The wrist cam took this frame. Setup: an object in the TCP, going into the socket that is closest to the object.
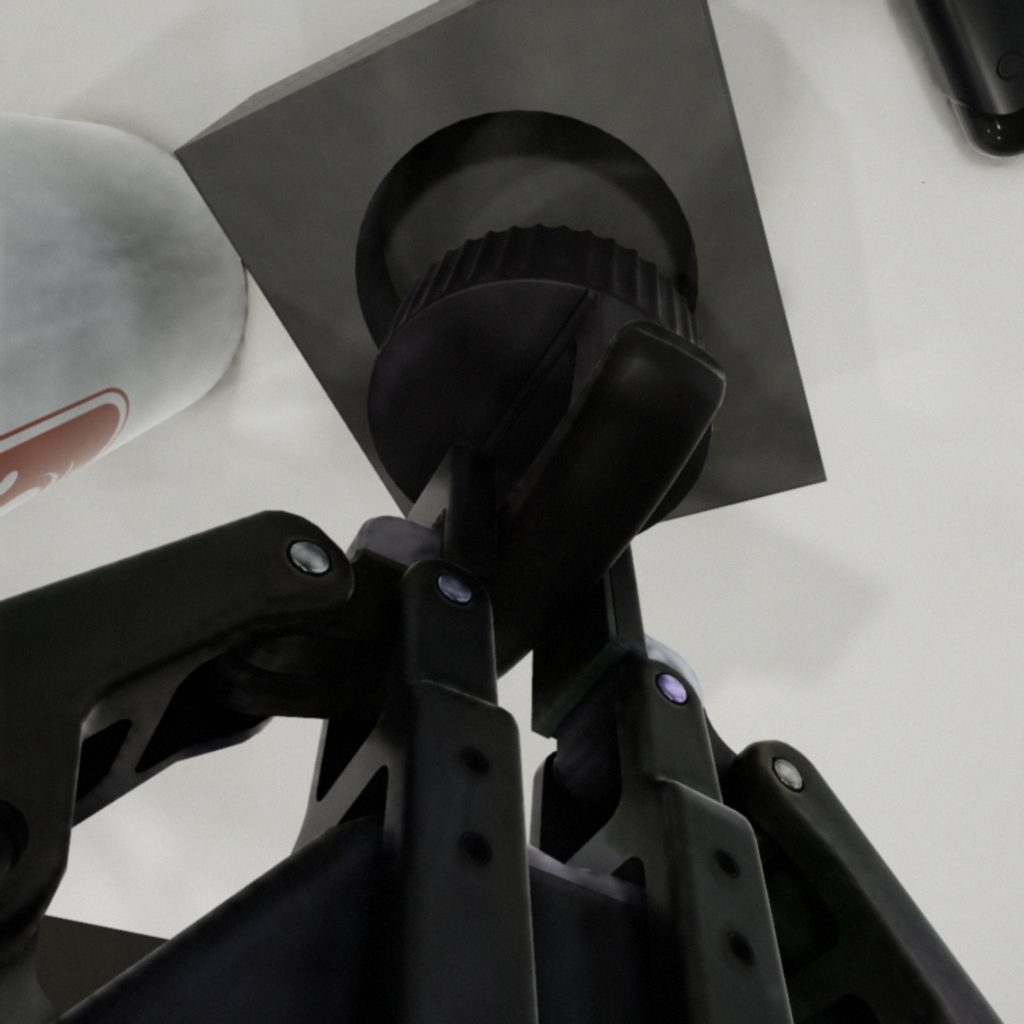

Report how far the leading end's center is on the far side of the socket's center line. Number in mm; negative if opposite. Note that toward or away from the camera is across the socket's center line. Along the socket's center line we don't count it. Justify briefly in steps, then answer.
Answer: Leading end at (545, 372), socket at (523, 294)
Gap along the axis ≈ 5.9 mm
Pushed straight in, it lands at (547, 359)
Its miss has a component of 59.9 px to the far side
Scale that way ≈ 4.18 px/mm
Offset = 59.9 / 4.18 = 14.3 mm
Answer: 14.3
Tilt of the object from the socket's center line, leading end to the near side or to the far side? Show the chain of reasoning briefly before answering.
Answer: Leading end at (545, 372)
50 mm back along its center line: (520, 534)
If it were straight, that would be at (523, 519)
The difference has a component of 16.4 px to the far side
At about 4.38 px/mm, that's 16.4 / 4.38 = 3.7 mm
Its back end leans asin(3.7 / 50) = 4° that way, so its leading end points to the near side
Answer: near side
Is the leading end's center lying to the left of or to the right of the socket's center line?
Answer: right
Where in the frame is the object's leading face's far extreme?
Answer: (522, 486)
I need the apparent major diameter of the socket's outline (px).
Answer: 344 px
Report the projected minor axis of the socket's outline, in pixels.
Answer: 322 px
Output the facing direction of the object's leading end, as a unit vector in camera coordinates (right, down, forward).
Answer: [0.12, -0.68, 0.72]
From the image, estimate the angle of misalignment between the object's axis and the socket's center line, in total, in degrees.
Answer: 4°
